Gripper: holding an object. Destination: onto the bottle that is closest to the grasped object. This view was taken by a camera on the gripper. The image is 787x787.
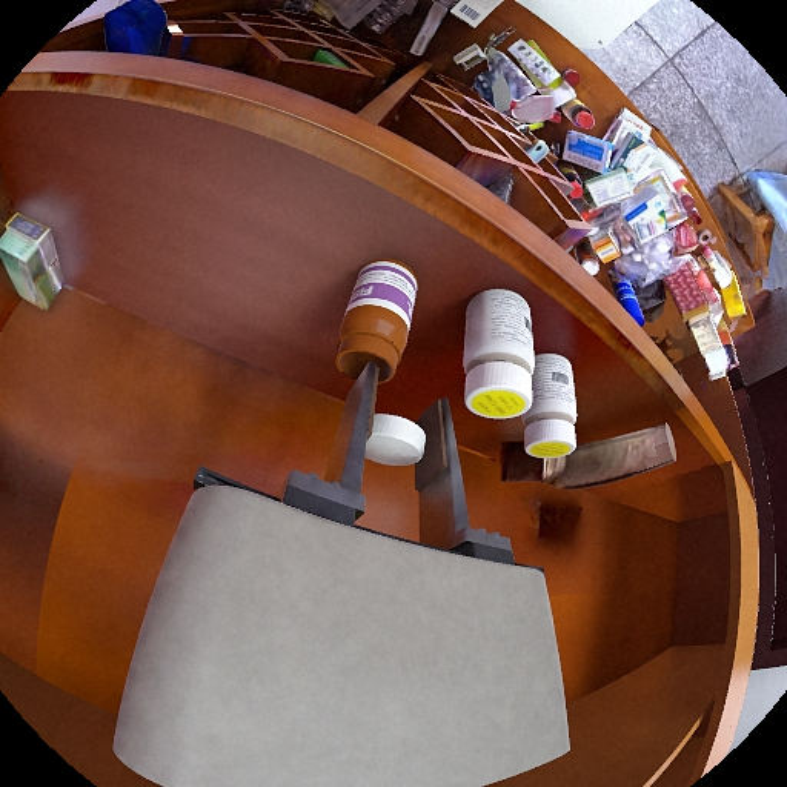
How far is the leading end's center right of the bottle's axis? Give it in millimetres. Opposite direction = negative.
20.2

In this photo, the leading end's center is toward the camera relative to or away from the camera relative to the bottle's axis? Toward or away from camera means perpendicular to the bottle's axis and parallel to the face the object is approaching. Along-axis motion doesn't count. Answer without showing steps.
Away

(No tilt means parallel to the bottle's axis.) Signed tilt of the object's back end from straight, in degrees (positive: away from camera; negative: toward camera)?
-5.7°

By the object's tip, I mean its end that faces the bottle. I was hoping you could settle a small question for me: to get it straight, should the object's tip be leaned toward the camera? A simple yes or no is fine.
Yes
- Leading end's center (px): (390, 433)
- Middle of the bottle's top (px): (364, 367)
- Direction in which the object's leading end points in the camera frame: [0.18, -0.81, 0.56]
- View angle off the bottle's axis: 58.2°
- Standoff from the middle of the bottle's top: 25.1 mm
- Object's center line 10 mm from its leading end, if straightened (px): (387, 450)
